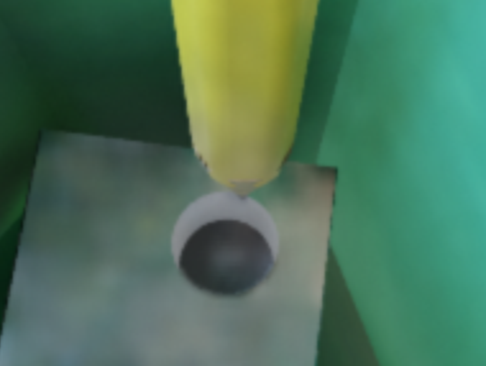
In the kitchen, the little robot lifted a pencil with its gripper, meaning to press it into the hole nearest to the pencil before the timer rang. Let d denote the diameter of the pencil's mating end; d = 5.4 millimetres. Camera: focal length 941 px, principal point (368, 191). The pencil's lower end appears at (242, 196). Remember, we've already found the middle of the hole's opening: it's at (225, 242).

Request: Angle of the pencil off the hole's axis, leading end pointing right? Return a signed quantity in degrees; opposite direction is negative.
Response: 0
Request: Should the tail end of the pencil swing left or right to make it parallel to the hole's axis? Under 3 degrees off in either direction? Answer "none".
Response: none
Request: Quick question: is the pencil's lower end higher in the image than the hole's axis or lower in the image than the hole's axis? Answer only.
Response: higher
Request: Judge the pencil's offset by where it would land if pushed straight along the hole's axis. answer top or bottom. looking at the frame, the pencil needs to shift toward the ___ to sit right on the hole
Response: bottom
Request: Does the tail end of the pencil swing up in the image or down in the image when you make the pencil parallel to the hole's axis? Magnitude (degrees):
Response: down, 1 degree
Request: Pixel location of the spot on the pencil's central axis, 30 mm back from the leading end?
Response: (244, 66)
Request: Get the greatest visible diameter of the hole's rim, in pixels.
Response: 107 px
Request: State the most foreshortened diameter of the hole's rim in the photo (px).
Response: 103 px
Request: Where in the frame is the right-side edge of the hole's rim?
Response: (278, 244)
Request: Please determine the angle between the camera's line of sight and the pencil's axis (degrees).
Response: 15 degrees
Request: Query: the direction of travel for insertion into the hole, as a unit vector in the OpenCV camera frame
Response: [-0.14, 0.25, 0.96]
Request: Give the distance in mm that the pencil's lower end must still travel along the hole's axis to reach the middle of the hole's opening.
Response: Hard to tell from nearly end-on: about 0 to 4 mm. A look from the side would settle it.
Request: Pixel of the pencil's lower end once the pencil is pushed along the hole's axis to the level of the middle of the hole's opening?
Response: (242, 202)
